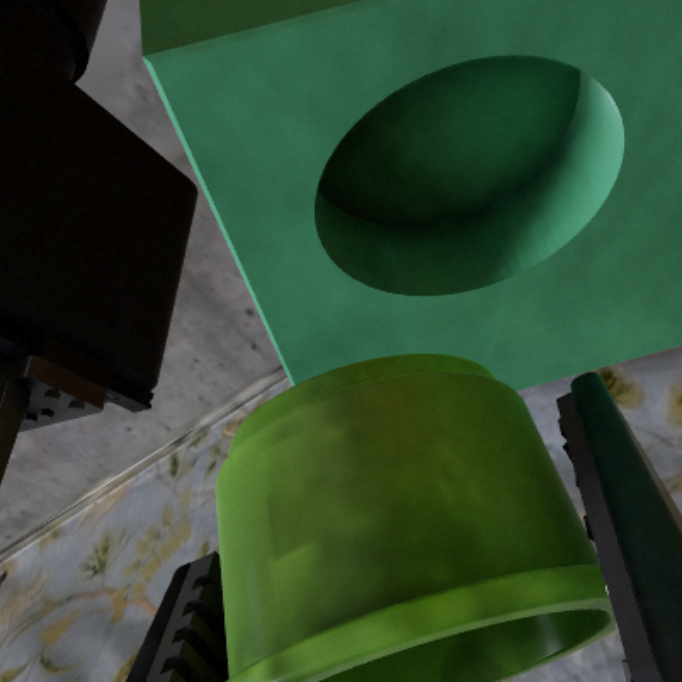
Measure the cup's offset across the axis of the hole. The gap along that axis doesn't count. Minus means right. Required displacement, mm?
-24 mm

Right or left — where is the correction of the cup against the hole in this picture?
Right

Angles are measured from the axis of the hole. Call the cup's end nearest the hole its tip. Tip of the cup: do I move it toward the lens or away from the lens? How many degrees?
Away from the lens, 4°

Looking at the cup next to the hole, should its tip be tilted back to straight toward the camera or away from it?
Its tip should be tilted back away from the camera.

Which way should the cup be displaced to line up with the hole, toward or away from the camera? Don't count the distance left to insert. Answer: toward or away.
toward

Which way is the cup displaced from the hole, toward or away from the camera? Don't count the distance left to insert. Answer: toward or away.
away

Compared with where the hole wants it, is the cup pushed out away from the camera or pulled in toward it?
Pushed out
